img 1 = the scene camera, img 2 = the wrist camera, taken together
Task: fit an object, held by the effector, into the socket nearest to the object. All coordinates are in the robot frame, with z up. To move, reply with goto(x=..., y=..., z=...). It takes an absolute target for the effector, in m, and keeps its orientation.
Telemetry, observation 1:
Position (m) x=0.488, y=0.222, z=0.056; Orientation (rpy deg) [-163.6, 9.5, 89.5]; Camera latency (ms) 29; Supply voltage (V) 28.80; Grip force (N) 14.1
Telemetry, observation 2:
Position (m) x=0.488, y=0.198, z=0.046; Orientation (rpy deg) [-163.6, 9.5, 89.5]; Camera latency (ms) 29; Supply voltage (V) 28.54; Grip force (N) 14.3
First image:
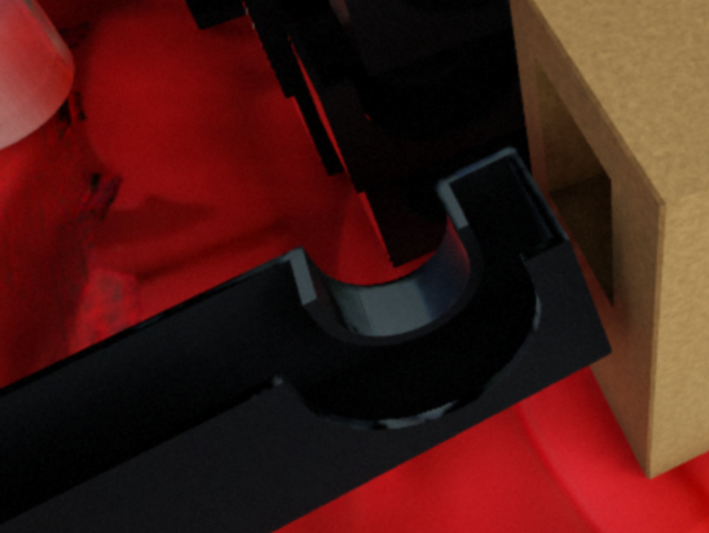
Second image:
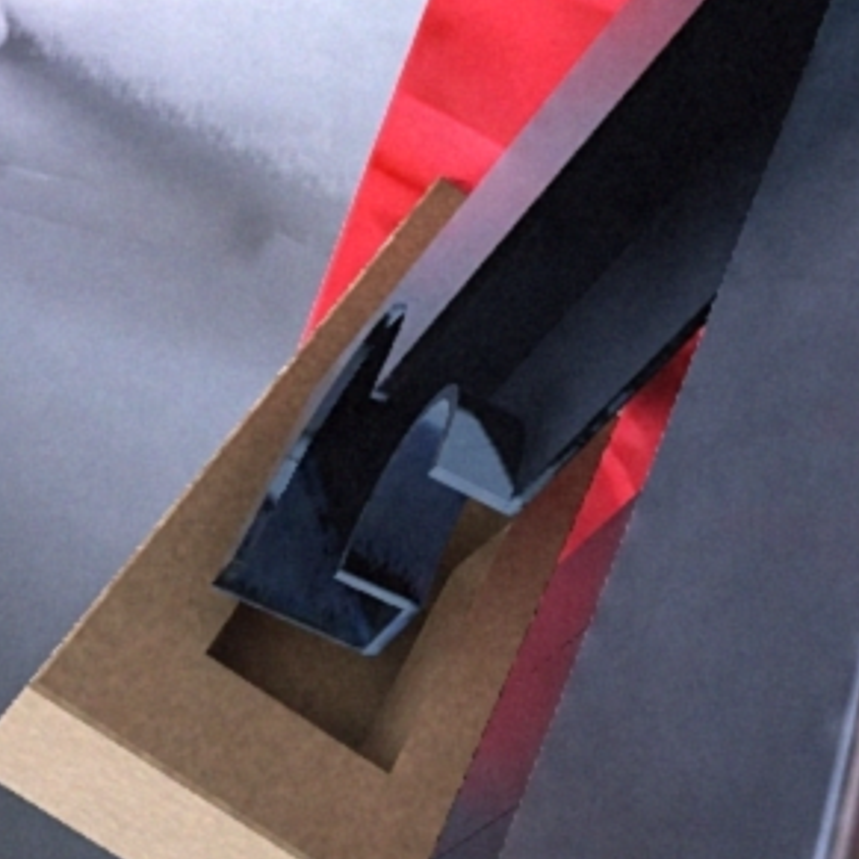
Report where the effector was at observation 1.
x=0.488, y=0.222, z=0.056
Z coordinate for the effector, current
0.046
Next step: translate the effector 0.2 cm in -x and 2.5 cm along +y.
goto(x=0.486, y=0.223, z=0.046)
